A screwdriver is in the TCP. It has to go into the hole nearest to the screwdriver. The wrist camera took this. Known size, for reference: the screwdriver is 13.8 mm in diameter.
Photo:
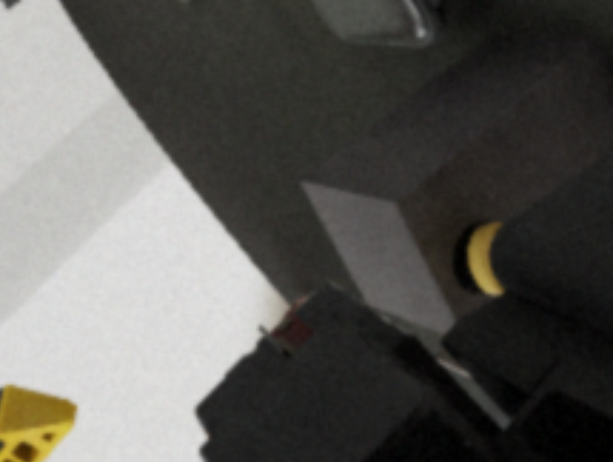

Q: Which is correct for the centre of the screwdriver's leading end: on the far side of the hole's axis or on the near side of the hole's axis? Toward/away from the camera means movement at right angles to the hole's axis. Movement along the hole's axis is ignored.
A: Near side
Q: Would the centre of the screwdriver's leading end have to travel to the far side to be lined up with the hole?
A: Yes
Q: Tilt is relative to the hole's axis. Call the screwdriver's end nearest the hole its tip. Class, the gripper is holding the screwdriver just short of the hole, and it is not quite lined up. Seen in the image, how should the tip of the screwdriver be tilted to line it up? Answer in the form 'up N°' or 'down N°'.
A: up 19°
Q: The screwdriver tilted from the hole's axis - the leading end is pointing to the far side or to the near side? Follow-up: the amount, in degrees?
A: Near side, 4°
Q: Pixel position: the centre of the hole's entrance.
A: (481, 256)
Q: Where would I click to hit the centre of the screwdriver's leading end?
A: (487, 260)
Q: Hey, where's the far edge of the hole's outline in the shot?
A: (506, 263)
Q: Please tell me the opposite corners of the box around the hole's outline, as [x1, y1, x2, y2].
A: [453, 219, 507, 293]
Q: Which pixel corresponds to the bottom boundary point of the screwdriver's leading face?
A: (488, 295)
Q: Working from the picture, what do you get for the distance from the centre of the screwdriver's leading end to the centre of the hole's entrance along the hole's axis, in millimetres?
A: 5 mm
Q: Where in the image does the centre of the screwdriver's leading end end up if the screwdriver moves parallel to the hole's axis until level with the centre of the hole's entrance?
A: (471, 256)
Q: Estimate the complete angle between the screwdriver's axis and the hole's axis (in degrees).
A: 20°
